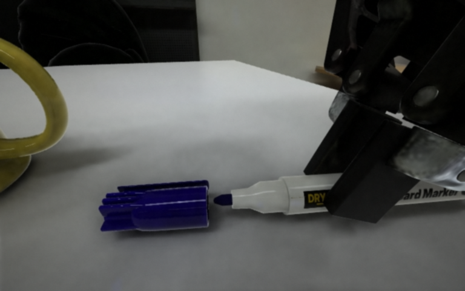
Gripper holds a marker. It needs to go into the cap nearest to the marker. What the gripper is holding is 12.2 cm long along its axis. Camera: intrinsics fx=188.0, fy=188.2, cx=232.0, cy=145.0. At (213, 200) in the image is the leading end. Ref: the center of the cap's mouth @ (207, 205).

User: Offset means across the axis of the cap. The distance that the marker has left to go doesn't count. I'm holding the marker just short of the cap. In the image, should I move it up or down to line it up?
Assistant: down
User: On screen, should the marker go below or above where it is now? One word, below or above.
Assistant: below
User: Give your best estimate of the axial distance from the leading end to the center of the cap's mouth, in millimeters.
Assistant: 2.3
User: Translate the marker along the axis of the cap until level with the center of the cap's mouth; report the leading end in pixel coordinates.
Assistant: (207, 201)
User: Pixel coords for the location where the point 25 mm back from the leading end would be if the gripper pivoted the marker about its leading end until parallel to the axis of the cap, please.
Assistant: (274, 196)
